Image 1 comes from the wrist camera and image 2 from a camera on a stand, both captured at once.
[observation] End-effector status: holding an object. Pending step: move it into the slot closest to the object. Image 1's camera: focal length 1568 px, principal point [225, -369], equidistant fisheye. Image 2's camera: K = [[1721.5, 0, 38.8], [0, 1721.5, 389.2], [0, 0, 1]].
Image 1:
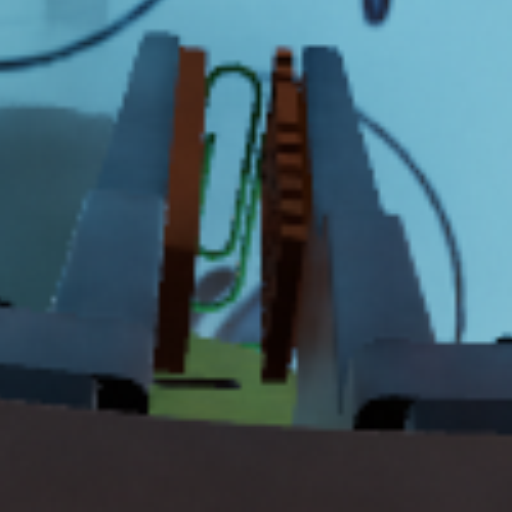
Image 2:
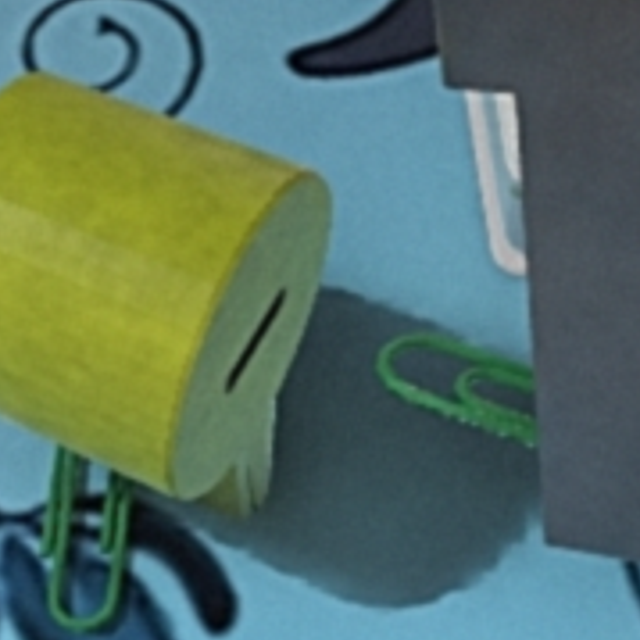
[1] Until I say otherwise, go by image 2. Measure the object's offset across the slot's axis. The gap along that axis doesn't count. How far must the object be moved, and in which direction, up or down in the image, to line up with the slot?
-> 2.9 mm down
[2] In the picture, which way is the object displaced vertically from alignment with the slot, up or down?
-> Up
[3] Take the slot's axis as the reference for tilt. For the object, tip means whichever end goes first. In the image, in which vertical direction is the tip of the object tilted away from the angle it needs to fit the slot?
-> Down
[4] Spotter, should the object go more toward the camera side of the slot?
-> No
